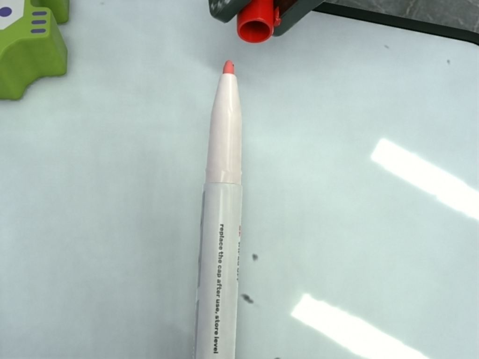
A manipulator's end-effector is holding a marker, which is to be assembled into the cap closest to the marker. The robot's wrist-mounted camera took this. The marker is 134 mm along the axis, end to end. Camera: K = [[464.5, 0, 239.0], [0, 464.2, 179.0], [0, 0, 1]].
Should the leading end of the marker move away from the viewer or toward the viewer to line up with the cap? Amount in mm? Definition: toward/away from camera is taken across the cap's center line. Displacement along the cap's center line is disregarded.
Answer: Away, 6.6 mm
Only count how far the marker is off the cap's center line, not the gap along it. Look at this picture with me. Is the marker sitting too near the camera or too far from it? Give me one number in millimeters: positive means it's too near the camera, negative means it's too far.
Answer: +6.6 mm
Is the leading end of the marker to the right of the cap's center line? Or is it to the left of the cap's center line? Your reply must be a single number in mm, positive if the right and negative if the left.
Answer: -6.9
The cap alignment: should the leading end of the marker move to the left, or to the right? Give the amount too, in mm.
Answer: Right, 6.9 mm
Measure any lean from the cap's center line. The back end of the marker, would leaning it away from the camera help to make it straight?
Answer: No
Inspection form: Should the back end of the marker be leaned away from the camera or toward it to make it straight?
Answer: The back end should be leaned 16° toward the camera.
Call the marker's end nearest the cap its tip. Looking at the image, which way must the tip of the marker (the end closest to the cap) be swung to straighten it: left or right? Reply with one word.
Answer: left
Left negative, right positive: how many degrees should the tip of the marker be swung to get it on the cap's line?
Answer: -2°
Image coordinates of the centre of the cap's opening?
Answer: [254, 31]
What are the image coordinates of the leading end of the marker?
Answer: [229, 60]
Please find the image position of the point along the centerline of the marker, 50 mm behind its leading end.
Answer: [219, 253]
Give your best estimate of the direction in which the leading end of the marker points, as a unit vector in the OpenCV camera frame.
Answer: [0.05, -0.99, 0.12]
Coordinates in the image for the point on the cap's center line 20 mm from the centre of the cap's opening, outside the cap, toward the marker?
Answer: [254, 90]
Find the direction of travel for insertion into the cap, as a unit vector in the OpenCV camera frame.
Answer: [0.01, -0.92, 0.39]
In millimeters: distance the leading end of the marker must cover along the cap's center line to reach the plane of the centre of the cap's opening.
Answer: 15.3 mm
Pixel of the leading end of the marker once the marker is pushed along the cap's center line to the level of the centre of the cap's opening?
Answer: [230, 14]
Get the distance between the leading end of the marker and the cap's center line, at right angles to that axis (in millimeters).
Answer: 9.6 mm
